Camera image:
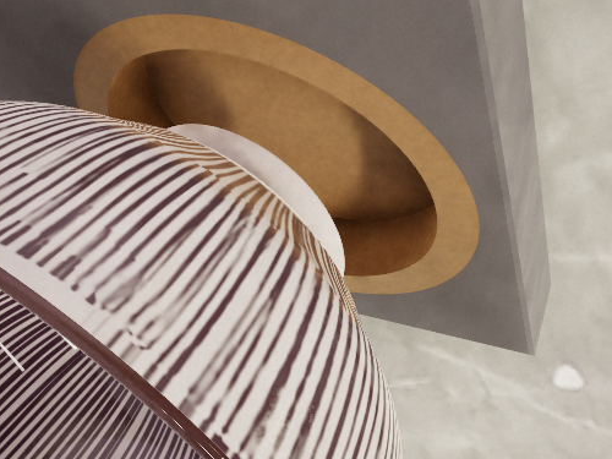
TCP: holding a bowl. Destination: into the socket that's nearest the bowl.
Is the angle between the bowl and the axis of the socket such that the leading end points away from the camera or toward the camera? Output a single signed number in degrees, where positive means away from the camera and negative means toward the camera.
9

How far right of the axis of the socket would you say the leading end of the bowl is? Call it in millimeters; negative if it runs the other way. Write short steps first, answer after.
Leading end at (240, 219), socket at (264, 179)
Gap along the axis ≈ 10.4 mm
Pushed straight in, it lands at (260, 180)
Its miss has a component of 2.4 px left
Scale that way ≈ 4.62 px/mm
Offset = 2.4 / 4.62 = 0.5 mm
Answer: -0.5

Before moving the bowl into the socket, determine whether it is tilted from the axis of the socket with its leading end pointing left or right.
right

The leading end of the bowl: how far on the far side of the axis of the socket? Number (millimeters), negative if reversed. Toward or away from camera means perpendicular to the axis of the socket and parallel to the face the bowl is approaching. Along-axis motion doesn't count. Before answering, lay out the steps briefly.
Leading end at (240, 219), socket at (264, 179)
Gap along the axis ≈ 10.4 mm
Pushed straight in, it lands at (260, 180)
Its miss has a component of 2.3 px away from the camera
Scale that way ≈ 2.2 px/mm
Offset = 2.3 / 2.2 = 1.0 mm
Answer: 1.0

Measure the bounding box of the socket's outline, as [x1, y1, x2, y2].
[107, 49, 437, 276]

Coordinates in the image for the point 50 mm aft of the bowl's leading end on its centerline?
(78, 413)

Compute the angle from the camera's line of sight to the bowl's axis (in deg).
57°

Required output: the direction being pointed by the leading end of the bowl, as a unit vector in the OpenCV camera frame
[0.50, -0.60, 0.62]

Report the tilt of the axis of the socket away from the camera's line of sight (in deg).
62°

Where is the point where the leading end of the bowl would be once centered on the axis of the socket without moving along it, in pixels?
(244, 218)
